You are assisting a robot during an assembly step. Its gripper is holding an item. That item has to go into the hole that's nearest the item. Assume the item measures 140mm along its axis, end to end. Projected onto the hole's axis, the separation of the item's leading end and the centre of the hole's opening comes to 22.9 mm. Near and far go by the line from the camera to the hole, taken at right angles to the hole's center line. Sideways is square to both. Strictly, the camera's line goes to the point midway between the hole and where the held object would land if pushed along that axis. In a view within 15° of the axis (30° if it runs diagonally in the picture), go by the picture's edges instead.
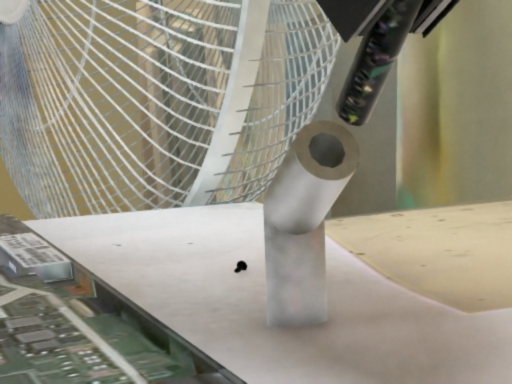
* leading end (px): (352, 111)
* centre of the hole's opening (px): (327, 150)
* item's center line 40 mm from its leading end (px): (391, 21)
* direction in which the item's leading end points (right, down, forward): [-0.19, 0.52, 0.83]
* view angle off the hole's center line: 32°
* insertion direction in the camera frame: [-0.23, 0.43, 0.87]
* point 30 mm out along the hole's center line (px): (357, 100)
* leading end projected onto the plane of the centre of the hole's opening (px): (329, 149)
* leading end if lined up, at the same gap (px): (350, 112)
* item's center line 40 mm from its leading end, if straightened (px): (398, 34)

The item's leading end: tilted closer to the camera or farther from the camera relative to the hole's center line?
closer

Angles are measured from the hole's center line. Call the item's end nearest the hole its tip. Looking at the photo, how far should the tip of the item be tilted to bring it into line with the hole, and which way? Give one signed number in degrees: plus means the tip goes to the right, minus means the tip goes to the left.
-5°

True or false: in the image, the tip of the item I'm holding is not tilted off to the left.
True

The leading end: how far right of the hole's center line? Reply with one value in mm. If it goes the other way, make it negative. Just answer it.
0.4

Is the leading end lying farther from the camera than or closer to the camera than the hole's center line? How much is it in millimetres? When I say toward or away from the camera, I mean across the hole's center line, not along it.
farther, 0.6 mm
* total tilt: 6°
